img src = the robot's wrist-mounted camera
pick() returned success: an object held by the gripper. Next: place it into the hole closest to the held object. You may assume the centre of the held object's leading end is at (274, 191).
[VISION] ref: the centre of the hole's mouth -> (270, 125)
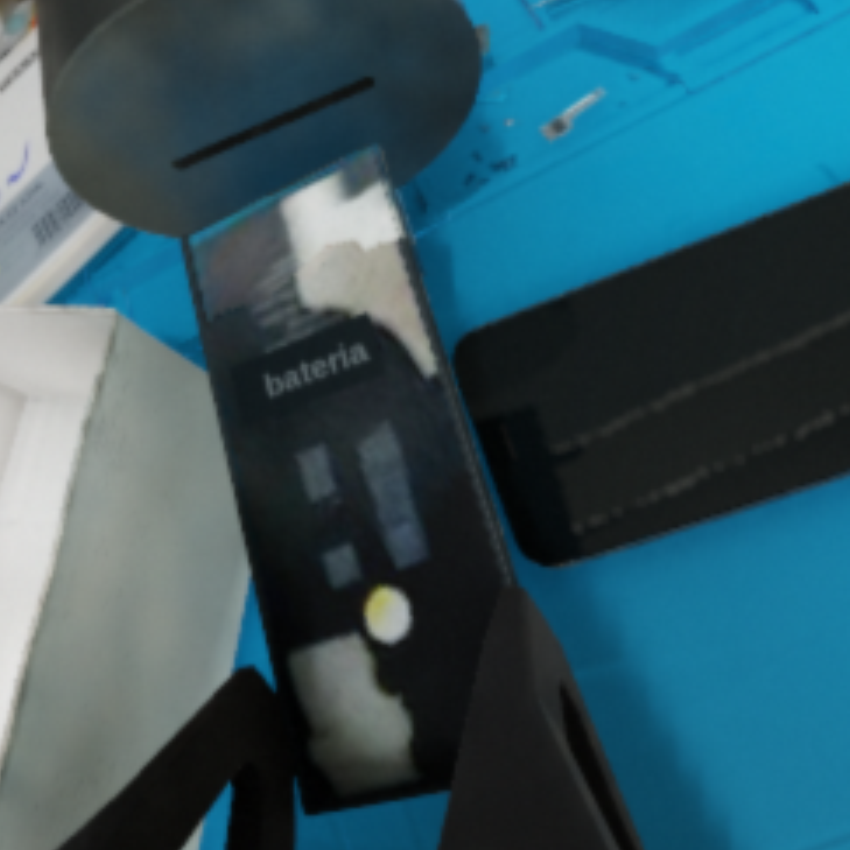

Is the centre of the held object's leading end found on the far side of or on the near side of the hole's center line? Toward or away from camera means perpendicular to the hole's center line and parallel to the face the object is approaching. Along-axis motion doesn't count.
Near side
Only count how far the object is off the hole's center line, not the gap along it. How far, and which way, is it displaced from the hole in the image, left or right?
2.4 mm left
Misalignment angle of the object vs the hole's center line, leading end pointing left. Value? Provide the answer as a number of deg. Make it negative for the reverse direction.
1
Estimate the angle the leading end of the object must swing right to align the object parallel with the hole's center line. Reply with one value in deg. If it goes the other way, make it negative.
1
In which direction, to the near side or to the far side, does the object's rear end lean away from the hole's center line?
Far side
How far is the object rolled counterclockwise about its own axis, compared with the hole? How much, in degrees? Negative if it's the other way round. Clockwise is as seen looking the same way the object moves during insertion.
9
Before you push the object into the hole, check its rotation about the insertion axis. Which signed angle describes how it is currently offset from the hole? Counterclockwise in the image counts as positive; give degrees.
+9°
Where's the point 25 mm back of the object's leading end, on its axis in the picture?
(304, 305)
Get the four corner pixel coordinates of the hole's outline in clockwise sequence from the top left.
(169, 162), (370, 75), (376, 85), (178, 171)
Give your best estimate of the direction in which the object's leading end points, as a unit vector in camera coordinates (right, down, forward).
[-0.24, -0.90, 0.37]
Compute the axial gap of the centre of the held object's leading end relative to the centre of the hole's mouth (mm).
20.1 mm
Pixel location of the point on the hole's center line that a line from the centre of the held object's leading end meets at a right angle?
(289, 200)
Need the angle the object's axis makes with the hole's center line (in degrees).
9°
